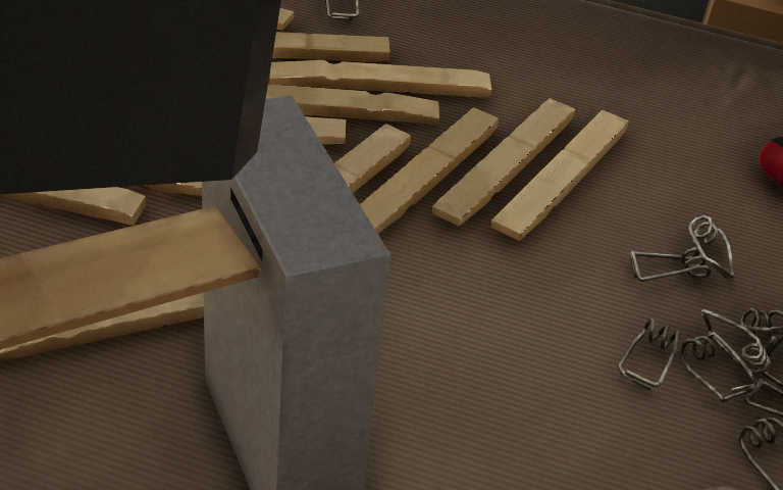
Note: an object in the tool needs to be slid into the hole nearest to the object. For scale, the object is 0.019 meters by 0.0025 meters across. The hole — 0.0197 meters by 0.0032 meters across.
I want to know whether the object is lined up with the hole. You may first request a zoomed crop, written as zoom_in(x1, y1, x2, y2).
zoom_in(0, 0, 470, 470)
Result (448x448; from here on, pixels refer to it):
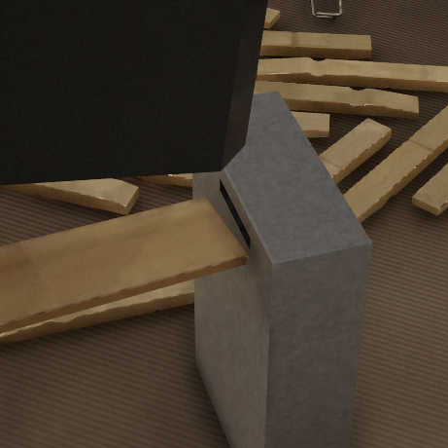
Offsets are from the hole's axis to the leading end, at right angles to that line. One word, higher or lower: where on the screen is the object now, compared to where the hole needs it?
lower
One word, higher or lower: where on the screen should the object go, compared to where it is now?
higher
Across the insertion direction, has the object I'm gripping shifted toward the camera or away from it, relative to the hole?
It has shifted toward the camera.
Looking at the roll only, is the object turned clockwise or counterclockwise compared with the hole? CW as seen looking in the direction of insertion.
Clockwise
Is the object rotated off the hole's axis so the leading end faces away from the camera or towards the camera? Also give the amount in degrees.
10 deg away
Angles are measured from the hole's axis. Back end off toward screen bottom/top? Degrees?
Toward screen bottom, 3°
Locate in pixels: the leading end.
(225, 229)
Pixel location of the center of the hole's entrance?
(234, 213)
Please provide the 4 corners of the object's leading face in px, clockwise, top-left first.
(204, 195), (248, 255), (246, 265), (203, 205)
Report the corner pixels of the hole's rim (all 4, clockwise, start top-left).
(219, 178), (250, 238), (250, 250), (219, 190)
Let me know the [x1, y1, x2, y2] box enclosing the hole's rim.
[219, 178, 250, 250]
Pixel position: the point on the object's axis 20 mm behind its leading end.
(130, 254)
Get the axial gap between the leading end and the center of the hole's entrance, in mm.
3.1
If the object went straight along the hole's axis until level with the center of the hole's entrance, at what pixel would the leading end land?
(240, 226)
